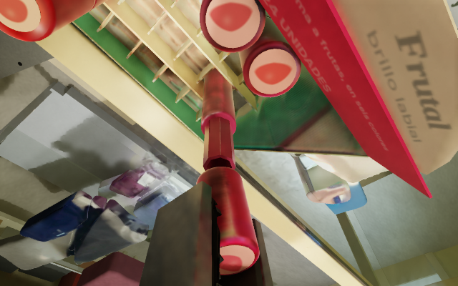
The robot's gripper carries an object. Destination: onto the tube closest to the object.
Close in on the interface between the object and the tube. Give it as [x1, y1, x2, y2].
[140, 80, 340, 280]
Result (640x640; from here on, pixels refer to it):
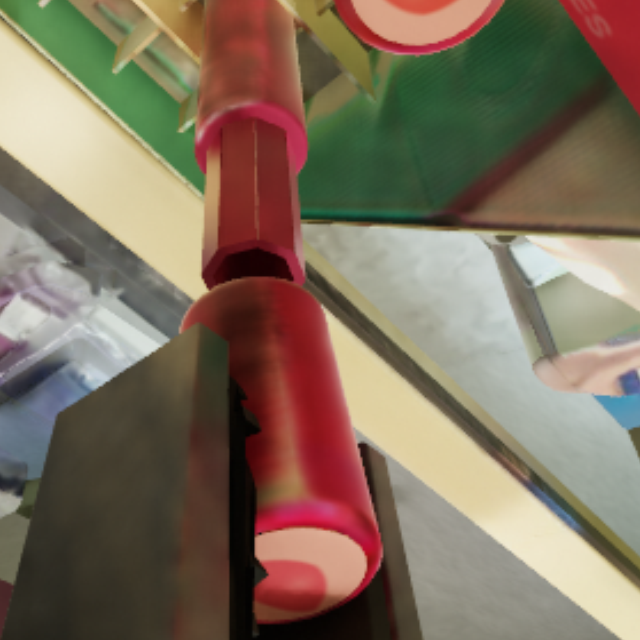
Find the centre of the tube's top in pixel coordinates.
x=254, y=277
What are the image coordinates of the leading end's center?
x=253, y=330
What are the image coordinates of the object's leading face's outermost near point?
x=251, y=274
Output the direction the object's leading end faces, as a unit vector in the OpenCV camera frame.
[-0.13, -0.57, 0.81]
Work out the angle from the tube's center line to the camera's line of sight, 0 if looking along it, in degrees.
44
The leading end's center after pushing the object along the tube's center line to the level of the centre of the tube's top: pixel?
x=252, y=276
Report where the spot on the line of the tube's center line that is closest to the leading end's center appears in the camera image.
x=255, y=331
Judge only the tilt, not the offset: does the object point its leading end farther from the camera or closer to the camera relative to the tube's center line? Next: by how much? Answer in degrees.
4° farther
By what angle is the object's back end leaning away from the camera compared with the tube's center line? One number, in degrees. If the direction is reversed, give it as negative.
-4
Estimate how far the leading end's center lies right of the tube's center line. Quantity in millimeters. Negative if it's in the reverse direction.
0
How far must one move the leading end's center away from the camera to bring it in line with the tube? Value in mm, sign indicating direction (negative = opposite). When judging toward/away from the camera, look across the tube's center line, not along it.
0
